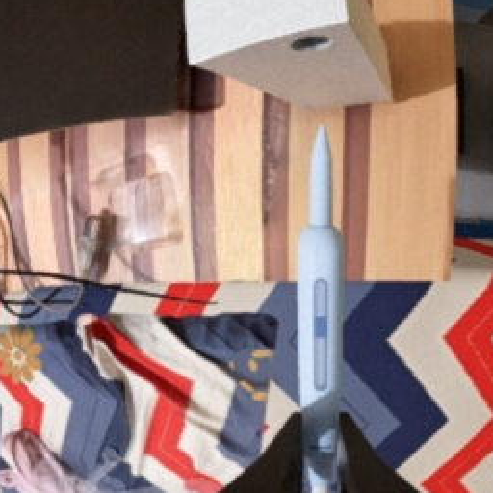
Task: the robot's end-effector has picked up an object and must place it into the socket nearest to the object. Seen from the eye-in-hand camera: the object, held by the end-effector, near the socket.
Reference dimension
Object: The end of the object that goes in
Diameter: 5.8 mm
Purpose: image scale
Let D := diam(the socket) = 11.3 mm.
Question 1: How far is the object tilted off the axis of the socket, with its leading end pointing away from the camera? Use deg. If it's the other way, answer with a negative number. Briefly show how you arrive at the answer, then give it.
If it were straight, the object would be seen about 81° from end-on
It's seen about 76° from end-on
Its rear end leans 81 - 76 = 5° closer to the camera, so its leading end points farther from the camera
So: +5
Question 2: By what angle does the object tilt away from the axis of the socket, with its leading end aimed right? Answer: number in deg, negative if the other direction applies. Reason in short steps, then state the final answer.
Leading end at (322, 125)
50 mm back along its center line: (320, 310)
If it were straight, that would be at (342, 305)
The difference has a component of 21.6 px left
At about 3.59 px/mm, that's 21.6 / 3.59 = 6.0 mm
Its rear end leans asin(6.0 / 50) = 7° that way, so its leading end points right
So: +7
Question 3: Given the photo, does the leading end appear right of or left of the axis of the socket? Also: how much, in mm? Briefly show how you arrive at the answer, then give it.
Leading end at (322, 125), socket at (311, 43)
Gap along the axis ≈ 24.0 mm
Pushed straight in, it lands at (312, 43)
Its miss has a component of 0.5 px right
Scale that way ≈ 3.85 px/mm
Offset = 0.5 / 3.85 = 0.1 mm
So: 0.1 mm right
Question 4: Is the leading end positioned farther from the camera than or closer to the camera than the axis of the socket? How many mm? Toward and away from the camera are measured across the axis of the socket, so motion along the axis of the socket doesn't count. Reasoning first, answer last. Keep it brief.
Leading end at (322, 125), socket at (311, 43)
Gap along the axis ≈ 24.0 mm
Pushed straight in, it lands at (312, 43)
Its miss has a component of 0.4 px closer to the camera
Scale that way ≈ 1.3 px/mm
Offset = 0.4 / 1.3 = 0.3 mm
So: 0.3 mm closer
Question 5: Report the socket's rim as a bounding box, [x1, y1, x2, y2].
[290, 35, 333, 51]
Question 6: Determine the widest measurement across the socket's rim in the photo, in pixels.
43
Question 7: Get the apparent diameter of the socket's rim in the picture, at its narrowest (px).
15
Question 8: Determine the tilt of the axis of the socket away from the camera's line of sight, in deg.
68
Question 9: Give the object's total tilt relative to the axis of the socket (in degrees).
8
